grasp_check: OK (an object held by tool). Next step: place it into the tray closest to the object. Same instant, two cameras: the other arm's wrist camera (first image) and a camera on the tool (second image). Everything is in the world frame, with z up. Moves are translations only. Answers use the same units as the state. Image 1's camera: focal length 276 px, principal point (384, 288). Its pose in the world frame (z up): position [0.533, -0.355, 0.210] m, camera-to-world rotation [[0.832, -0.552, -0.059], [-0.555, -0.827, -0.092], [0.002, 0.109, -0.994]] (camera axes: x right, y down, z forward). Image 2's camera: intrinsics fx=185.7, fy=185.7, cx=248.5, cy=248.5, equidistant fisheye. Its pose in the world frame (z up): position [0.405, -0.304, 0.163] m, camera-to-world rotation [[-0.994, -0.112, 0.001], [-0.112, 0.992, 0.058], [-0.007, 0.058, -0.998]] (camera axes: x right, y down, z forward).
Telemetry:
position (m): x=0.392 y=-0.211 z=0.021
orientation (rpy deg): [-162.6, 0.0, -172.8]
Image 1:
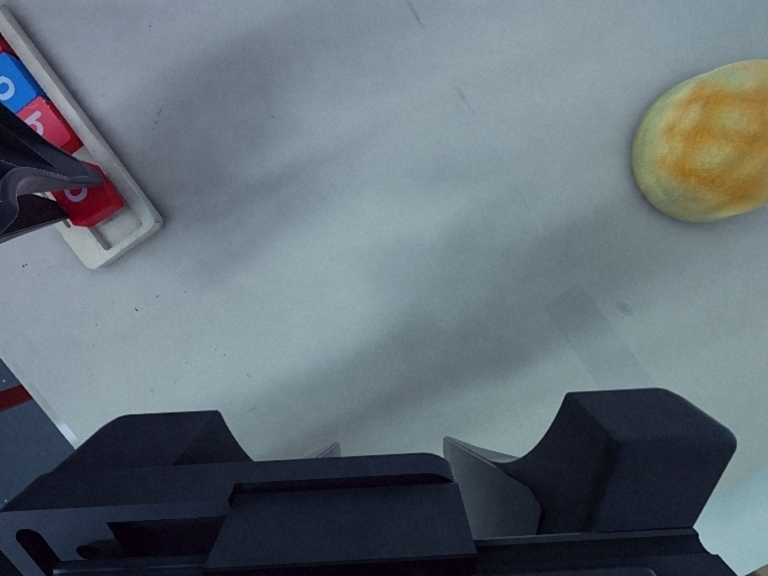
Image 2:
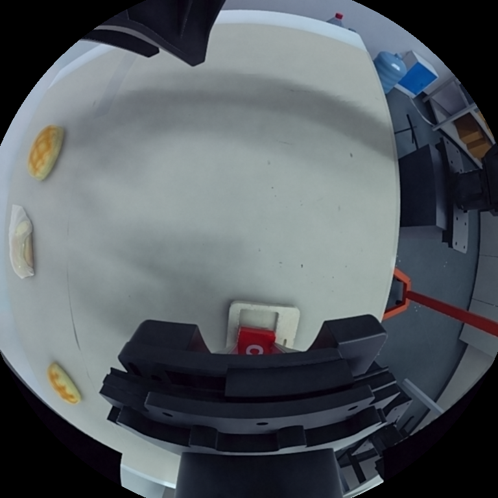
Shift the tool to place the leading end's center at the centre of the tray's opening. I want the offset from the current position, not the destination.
x=0.000 y=0.001 z=-0.001
